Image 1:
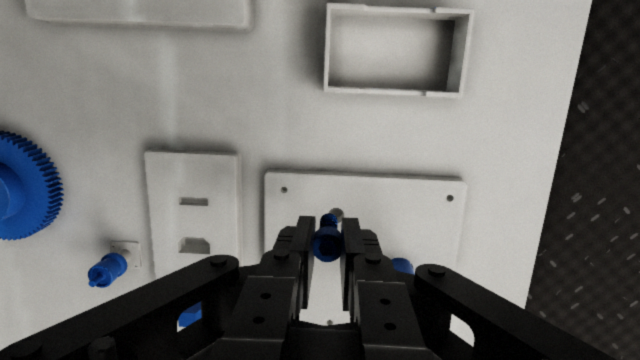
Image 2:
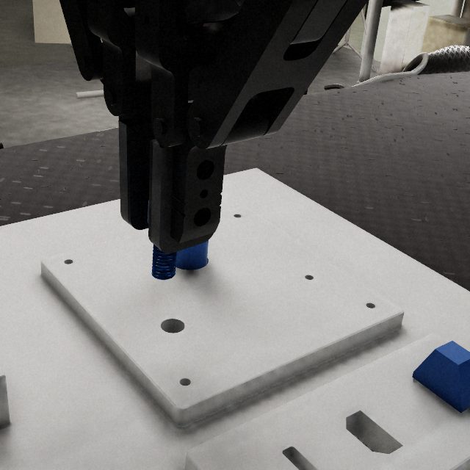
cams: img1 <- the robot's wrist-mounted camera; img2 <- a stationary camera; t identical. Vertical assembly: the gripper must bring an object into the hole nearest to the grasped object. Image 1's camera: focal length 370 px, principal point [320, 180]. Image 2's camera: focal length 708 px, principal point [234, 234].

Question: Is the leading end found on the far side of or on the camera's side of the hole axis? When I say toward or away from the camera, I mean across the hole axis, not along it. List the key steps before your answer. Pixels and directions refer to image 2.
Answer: Image 2: leading end at [163, 274], hole at [172, 325]
Image 1: leading end at [328, 221], hole at [335, 215]
Let g be the gap along the axis, d the offset away from image 2's camera, and s the offset to the right in image 2
s ≈ -4.1 mm
In image 2 it looks 17.5 mm out along the axis: 0.81 g + 0.59 d + 0.01 s = 17.5
In image 1 it looks -3.5 mm across the axis (right is positive): 0.79 d - 0.61 s = -3.5
Solving: g = 27.2 mm, d = -7.6 mm
=> camera's side
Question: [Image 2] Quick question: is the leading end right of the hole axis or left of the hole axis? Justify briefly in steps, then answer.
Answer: Leading end at [163, 274], hole at [172, 325]
Gap along the axis ≈ 27.2 mm
Pushed straight in, it lands at [161, 337]
Its miss has a component of 11.1 px left
Scale that way ≈ 2.7 px/mm
Offset = 11.1 / 2.7 = 4.1 mm
=> left
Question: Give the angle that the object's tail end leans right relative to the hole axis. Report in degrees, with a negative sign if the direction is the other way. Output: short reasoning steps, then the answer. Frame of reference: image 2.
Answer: Leading end at [163, 274]
10 mm back along its center line: [165, 249]
If it were straight, that would be at [164, 249]
The difference has a component of 0.7 px right
At about 2.94 px/mm, that's 0.7 / 2.94 = 0.2 mm
Its tail end leans asin(0.2 / 10) = 1° that way, so its leading end points left
=> 1
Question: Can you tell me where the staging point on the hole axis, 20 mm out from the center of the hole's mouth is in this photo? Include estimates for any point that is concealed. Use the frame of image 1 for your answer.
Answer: [336, 230]
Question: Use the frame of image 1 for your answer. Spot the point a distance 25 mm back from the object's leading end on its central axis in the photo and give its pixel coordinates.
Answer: [327, 244]
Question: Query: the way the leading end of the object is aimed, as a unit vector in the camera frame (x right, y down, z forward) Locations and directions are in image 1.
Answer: [0.04, -0.29, 0.96]
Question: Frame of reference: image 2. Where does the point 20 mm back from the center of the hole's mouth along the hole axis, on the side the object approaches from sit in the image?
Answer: [174, 280]
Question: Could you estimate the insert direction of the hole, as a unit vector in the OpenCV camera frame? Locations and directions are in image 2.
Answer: [-0.08, 0.88, 0.48]
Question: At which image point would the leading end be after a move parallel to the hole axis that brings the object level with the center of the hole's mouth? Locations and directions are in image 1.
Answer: [329, 202]
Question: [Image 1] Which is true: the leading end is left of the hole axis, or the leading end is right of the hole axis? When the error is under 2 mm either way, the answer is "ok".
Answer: left
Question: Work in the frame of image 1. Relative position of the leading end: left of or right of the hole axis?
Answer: left
